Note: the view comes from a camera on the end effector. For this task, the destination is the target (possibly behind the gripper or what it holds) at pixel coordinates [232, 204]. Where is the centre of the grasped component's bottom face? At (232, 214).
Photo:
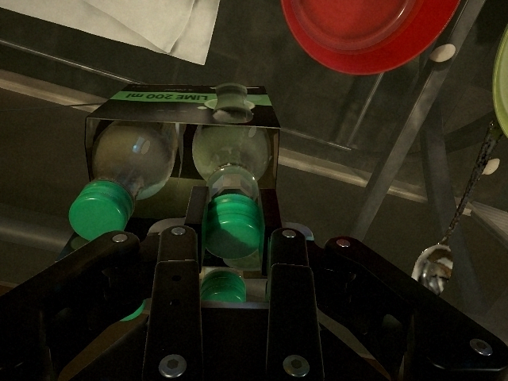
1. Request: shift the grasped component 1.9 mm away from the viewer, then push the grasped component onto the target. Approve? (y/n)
No. That move goes the wrong way. Tilt the grasped component's rear end 15° toward the viewer, pivoting on its leading end. Shift the grasped component 1.9 mm toward the viewer. Then push it straight on.
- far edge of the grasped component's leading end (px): (232, 233)
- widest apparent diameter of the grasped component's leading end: 57 px
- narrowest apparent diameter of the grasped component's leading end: 40 px
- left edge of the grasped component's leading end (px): (204, 214)
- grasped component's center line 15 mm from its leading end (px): (232, 239)
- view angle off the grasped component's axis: 46°
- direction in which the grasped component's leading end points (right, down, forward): [-0.04, -0.67, 0.74]
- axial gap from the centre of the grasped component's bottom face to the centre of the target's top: 5.4 mm
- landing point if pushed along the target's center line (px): (232, 208)
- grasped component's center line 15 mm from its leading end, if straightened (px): (232, 232)
